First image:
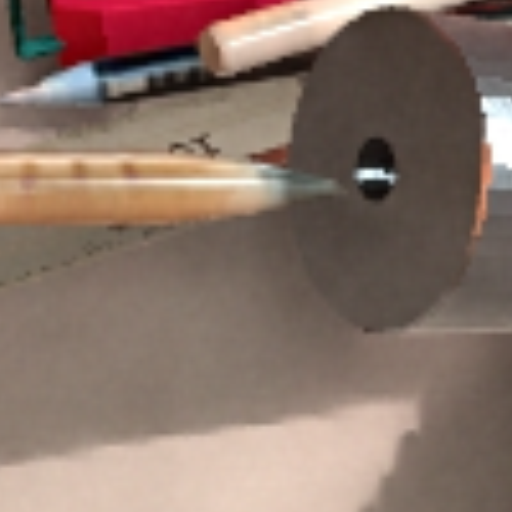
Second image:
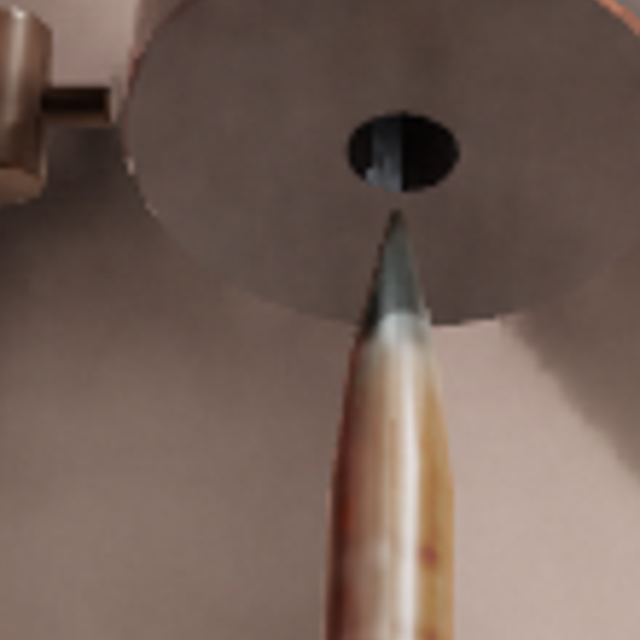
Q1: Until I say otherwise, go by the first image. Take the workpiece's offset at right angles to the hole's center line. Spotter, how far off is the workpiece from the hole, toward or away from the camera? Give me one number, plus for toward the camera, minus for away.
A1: -1.8 mm

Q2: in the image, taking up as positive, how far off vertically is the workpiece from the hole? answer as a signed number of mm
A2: -2.3 mm

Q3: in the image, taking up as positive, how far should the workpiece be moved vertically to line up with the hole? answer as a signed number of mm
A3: +2.3 mm
